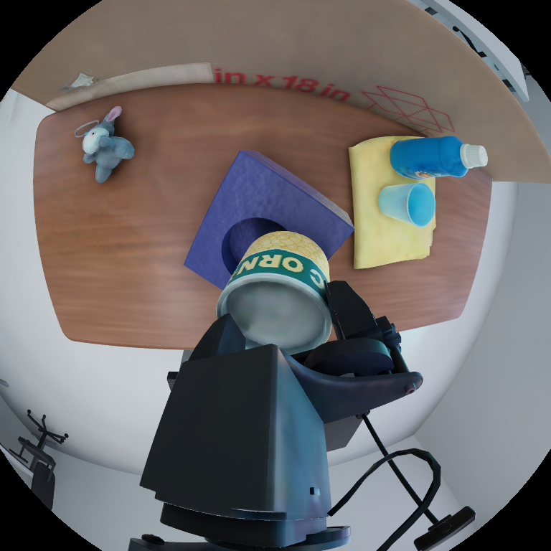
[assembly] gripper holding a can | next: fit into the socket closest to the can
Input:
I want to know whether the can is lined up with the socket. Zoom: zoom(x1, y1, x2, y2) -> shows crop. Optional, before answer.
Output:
zoom(170, 150, 430, 410)
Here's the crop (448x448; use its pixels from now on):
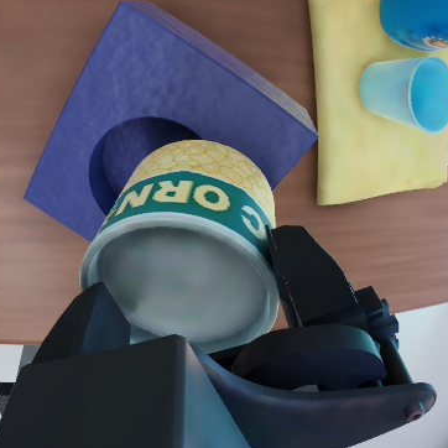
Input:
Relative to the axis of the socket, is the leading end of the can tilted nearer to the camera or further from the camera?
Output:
Nearer
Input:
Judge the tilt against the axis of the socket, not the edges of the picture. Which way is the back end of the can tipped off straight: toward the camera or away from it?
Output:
The back end is tipped away from the camera.
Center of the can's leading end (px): (199, 208)
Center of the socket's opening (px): (153, 183)
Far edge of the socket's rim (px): (135, 236)
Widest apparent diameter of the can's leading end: 148 px
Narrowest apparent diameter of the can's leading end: 125 px
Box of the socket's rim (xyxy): [88, 116, 223, 241]
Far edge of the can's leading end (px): (176, 260)
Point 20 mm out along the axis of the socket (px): (143, 204)
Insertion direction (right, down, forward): [0.17, -0.51, 0.84]
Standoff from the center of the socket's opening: 16.4 mm
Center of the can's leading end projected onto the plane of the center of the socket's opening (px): (203, 191)
